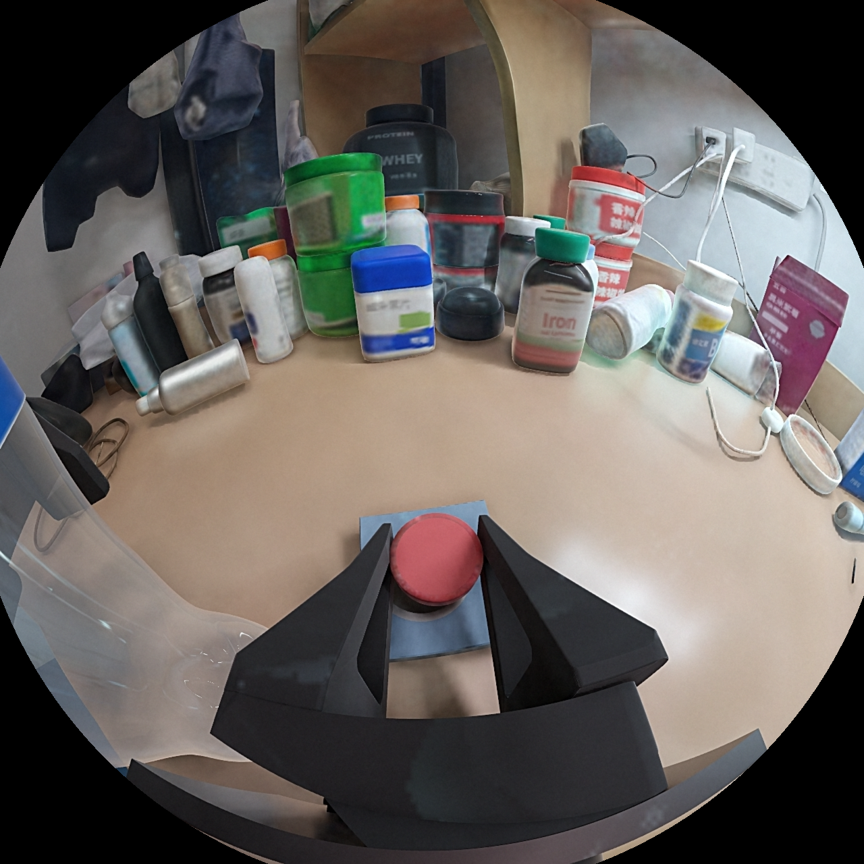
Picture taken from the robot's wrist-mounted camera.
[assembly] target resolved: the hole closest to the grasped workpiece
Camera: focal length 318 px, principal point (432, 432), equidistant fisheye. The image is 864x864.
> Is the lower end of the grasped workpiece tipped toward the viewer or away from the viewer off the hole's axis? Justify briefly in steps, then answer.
If it were straight, the grasped workpiece would be seen about 22° from end-on
It's seen about 10° from end-on
Its back end leans 22 - 10 = 12° toward the viewer, so its lower end points away from the viewer
Final answer: away
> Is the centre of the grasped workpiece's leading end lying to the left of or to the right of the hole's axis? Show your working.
Lower end at (436, 564), hole at (421, 574)
Gap along the axis ≈ 12.1 mm
Pushed straight in, it lands at (436, 575)
Its miss has a component of 15.1 px to the right
Scale that way ≈ 2.44 px/mm
Offset = 15.1 / 2.44 = 6.2 mm
Final answer: right
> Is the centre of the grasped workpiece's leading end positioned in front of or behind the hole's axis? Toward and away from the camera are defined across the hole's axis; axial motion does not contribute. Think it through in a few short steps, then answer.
Lower end at (436, 564), hole at (421, 574)
Gap along the axis ≈ 12.1 mm
Pushed straight in, it lands at (436, 575)
Its miss has a component of 2.3 px toward the viewer
Scale that way ≈ 2.22 px/mm
Offset = 2.3 / 2.22 = 1.0 mm
Final answer: in front
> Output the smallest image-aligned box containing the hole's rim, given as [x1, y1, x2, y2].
[380, 539, 462, 613]
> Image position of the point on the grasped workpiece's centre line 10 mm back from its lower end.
(436, 559)
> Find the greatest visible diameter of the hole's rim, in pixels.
82 px
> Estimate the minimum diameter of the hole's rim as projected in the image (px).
74 px
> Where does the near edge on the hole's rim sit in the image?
(425, 613)
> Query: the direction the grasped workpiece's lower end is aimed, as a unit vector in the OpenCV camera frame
[0.01, 0.55, 0.83]
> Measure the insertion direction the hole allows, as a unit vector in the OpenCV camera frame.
[0.03, 0.72, 0.70]
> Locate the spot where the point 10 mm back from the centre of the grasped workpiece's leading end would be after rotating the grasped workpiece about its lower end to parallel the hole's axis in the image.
(435, 554)
